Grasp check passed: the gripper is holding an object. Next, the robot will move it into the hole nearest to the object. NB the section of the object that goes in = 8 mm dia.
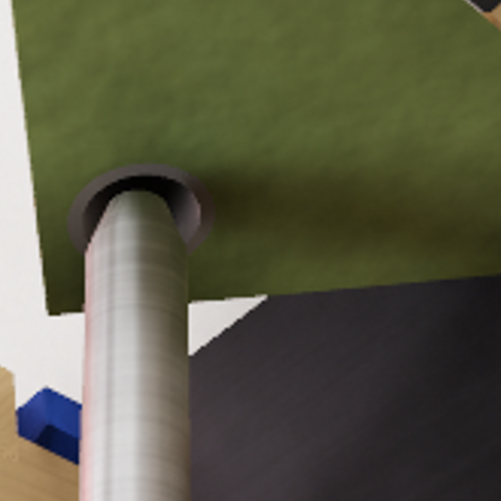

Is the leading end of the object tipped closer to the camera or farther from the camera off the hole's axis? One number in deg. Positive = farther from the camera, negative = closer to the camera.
-2.7

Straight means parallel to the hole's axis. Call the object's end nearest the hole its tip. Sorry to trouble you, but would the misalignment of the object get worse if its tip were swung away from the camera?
No

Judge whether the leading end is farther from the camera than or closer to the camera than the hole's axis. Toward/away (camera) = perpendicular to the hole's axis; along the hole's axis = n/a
closer

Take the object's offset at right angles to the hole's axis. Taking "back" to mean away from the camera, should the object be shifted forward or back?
back

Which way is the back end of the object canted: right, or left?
It's canted left.

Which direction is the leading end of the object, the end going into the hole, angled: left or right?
right

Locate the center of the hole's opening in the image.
[140, 220]

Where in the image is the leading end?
[137, 209]

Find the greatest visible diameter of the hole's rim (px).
119 px

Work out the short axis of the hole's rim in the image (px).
86 px

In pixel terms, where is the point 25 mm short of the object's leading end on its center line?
[134, 469]

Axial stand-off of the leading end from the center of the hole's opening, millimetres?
2.7 mm

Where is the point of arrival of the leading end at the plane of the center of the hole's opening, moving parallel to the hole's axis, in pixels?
[134, 185]
